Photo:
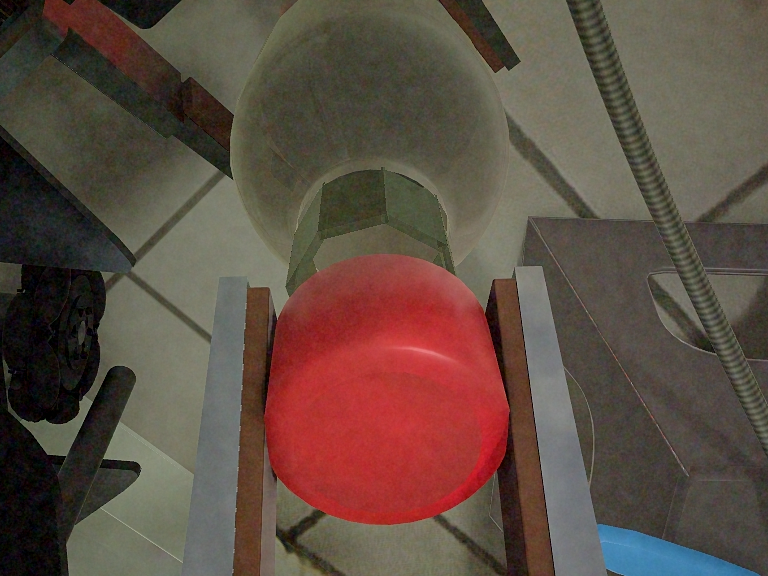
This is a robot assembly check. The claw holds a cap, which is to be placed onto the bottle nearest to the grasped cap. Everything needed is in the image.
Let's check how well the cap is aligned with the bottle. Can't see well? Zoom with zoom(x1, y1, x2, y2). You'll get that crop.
zoom(170, 70, 590, 490)
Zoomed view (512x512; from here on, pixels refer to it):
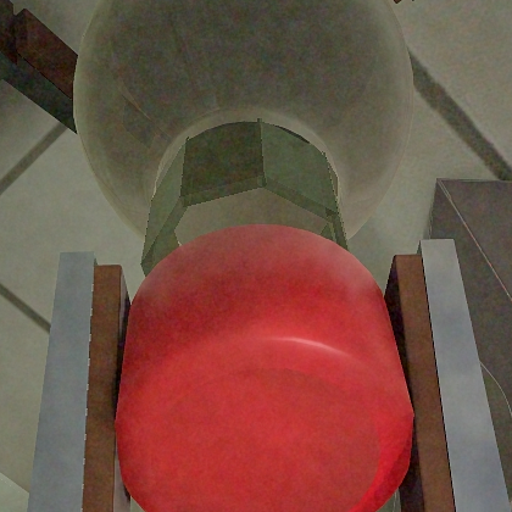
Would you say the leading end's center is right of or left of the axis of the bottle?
right
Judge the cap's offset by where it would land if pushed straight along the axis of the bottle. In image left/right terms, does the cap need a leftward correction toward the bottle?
Yes
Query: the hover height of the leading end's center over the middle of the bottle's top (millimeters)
1.8
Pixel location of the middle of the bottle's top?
(250, 276)
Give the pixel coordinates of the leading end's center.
(257, 328)
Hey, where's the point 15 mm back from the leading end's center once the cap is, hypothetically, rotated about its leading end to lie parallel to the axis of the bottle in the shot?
(259, 401)
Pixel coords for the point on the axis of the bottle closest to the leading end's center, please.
(250, 283)
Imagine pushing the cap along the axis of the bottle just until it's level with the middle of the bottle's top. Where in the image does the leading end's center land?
(257, 321)
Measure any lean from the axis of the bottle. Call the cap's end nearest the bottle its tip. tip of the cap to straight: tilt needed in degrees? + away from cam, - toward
+4°
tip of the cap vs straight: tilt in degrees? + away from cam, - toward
-4°
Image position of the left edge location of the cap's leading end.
(131, 333)
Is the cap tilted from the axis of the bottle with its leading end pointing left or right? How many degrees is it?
1 degree left
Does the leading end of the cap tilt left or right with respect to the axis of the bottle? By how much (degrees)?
1 degree left
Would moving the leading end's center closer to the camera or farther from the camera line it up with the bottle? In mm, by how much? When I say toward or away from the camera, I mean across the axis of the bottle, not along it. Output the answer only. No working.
6.3 mm closer
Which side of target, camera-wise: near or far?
Far.
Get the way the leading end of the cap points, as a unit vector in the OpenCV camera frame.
[-0.04, -0.53, 0.85]
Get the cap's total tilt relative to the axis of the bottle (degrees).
4
